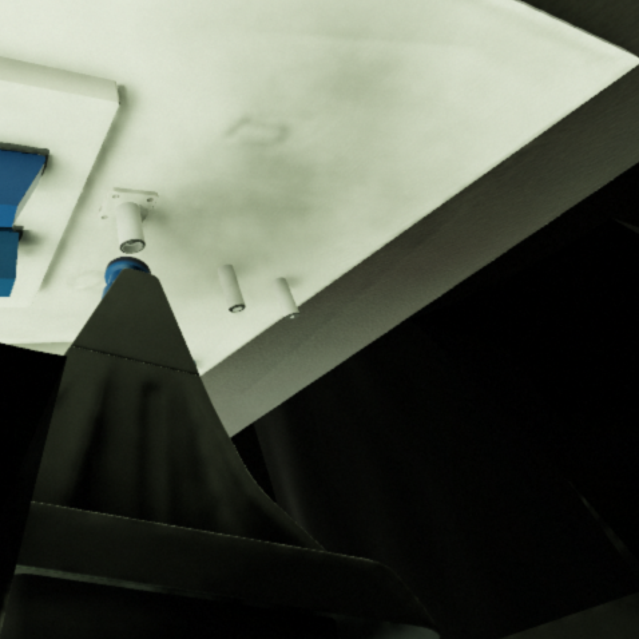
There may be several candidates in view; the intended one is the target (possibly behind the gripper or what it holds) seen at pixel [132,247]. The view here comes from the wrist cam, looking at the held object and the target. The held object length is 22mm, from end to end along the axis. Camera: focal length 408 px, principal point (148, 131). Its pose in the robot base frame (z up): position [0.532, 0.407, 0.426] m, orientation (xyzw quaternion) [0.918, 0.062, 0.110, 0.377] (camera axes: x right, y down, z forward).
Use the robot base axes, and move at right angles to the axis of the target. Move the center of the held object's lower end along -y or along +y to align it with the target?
+y
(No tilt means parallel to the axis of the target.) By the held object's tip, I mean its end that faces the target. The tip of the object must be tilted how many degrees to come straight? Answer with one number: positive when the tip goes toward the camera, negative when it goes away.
+19°
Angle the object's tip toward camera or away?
toward
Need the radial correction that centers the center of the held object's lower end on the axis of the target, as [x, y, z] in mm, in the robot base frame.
[1.7, 3.1, 0.0]
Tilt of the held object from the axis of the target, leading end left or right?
right
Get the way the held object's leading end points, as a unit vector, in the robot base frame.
[0.28, -0.25, -0.92]
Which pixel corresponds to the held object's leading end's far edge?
(129, 288)
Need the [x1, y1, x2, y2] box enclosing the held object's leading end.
[106, 255, 151, 288]
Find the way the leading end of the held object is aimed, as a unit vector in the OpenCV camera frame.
[0.08, -0.46, 0.88]
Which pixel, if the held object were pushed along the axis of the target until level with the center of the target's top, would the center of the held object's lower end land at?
(126, 252)
